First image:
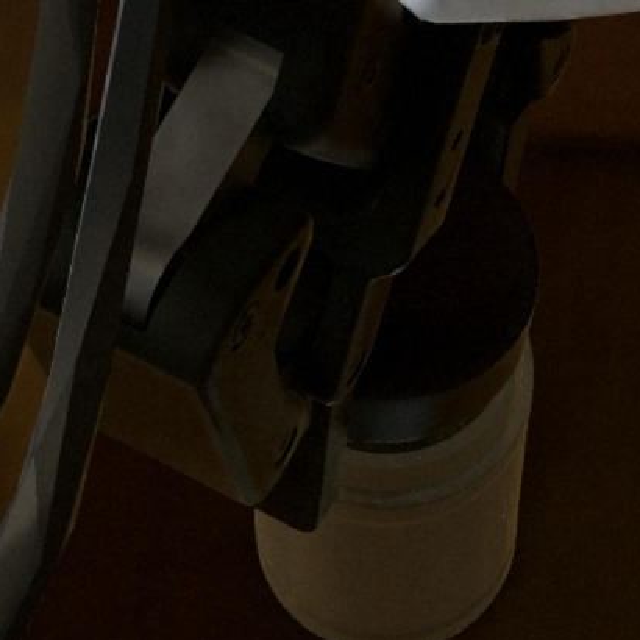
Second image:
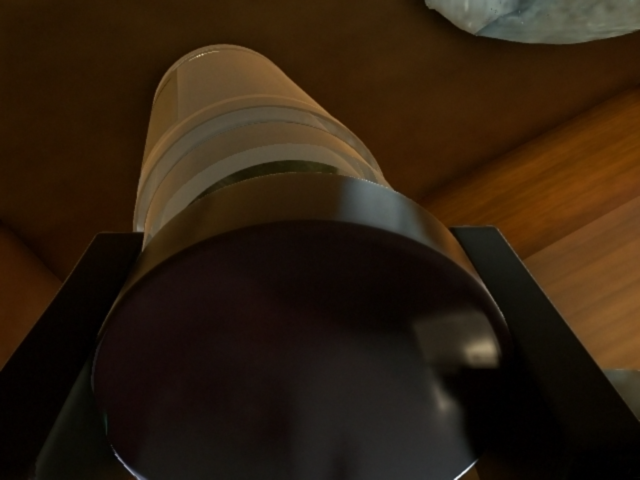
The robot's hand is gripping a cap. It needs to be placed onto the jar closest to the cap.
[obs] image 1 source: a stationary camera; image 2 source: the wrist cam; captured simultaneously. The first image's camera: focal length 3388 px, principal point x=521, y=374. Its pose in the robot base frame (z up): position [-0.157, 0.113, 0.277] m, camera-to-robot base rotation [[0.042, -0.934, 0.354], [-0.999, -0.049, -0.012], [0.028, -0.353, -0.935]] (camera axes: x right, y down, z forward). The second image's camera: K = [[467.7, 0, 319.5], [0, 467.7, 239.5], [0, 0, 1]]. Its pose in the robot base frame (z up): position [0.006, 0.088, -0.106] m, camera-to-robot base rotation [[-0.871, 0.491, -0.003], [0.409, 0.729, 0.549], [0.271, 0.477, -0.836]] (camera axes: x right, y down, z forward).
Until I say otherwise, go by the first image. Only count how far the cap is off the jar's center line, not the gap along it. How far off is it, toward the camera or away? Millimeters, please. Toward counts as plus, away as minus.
-1.2 mm

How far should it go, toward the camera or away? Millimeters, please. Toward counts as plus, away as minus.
+1.2 mm

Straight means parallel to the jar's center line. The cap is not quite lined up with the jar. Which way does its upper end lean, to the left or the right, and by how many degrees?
To the right, 7°

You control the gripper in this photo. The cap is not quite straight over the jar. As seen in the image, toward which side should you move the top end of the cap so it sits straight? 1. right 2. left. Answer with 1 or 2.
2

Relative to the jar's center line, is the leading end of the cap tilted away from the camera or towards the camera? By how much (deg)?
11 degrees towards

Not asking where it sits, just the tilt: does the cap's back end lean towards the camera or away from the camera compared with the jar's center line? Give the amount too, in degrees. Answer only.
11 degrees away

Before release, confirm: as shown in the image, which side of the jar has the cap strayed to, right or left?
Left

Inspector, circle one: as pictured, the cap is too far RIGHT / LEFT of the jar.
Left
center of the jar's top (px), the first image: x=386, y=337
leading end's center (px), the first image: x=367, y=304
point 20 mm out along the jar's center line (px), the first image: x=385, y=282
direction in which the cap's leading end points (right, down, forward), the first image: [-0.14, 0.52, 0.84]
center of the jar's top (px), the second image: x=286, y=277
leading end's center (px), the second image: x=304, y=335
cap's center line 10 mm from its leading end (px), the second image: x=306, y=397
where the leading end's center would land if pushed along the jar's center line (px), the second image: x=288, y=292
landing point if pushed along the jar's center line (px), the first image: x=368, y=329

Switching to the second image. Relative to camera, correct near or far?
Near

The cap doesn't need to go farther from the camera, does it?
No, it doesn't.

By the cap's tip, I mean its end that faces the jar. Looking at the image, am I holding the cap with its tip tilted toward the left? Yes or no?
No

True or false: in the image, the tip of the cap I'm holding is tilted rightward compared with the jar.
True
